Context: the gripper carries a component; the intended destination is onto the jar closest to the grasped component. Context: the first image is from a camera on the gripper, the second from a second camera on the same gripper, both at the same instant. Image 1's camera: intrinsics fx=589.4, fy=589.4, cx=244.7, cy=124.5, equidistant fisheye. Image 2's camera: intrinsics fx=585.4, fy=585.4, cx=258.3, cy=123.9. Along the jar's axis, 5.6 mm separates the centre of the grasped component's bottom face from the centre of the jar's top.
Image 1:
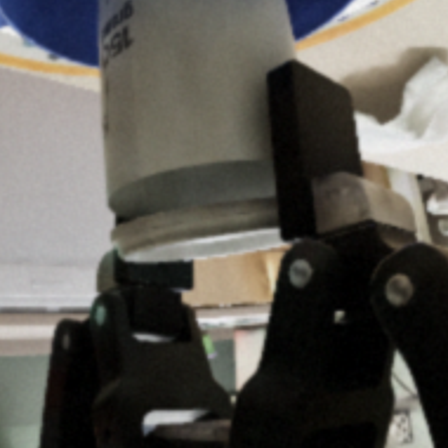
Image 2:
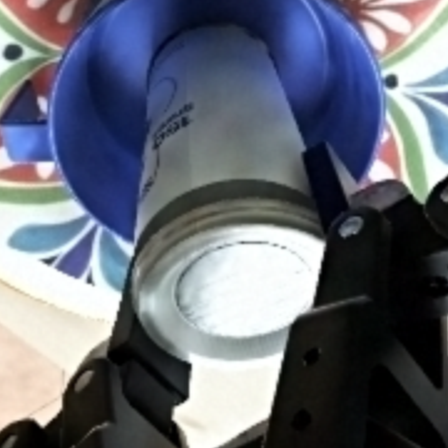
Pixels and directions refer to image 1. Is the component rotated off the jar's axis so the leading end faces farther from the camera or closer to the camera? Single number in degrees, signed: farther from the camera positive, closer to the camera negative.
-5

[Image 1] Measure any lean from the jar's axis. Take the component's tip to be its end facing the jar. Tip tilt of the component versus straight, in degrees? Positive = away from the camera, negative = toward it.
-5°

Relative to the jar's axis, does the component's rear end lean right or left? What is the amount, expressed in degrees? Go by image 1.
Right, 1 degree

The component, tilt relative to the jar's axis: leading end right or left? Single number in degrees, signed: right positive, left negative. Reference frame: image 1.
-1
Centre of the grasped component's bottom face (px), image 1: [221, 220]
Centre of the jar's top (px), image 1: [215, 197]
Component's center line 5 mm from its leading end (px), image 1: [224, 242]
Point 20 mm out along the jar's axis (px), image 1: [227, 284]
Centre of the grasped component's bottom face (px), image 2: [244, 283]
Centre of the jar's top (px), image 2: [239, 267]
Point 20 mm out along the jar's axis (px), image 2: [248, 334]
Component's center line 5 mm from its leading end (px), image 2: [247, 300]
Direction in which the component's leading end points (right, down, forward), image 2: [-0.11, -0.55, 0.83]
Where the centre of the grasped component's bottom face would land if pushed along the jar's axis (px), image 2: [242, 266]
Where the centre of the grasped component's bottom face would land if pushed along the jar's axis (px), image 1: [218, 196]

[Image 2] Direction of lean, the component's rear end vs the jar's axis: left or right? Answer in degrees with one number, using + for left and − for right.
1

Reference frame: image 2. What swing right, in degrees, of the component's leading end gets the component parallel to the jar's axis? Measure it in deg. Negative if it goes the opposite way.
-1
